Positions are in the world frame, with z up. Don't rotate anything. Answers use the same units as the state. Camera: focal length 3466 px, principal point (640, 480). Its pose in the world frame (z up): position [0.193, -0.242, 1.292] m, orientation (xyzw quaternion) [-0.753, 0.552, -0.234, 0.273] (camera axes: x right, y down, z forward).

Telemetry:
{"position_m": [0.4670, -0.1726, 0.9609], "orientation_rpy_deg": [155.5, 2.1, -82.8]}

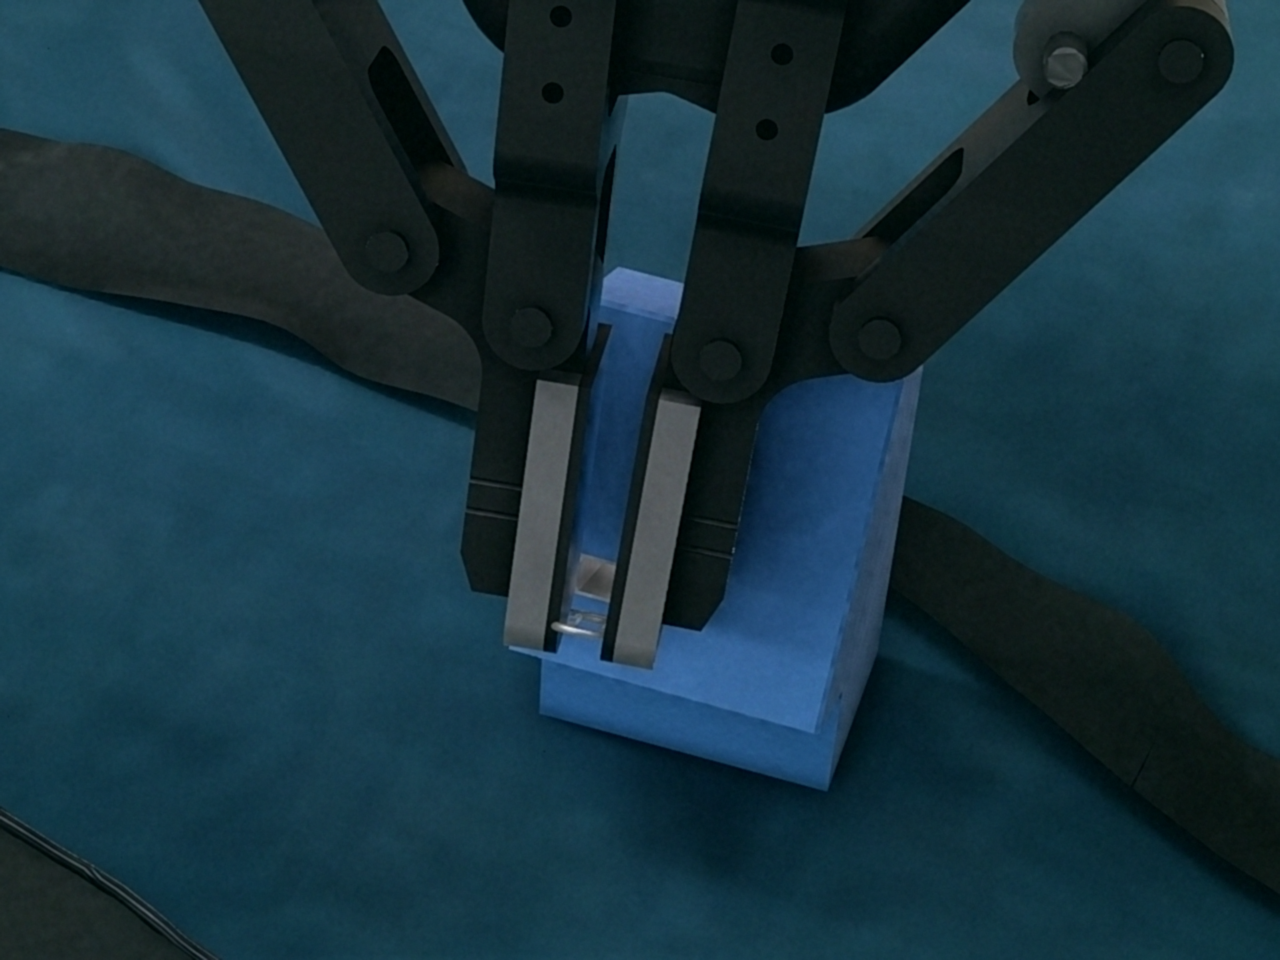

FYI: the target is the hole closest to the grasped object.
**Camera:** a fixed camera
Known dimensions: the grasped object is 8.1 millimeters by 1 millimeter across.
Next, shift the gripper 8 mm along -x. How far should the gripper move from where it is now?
[-0.0080, 0.0000, 0.0000]
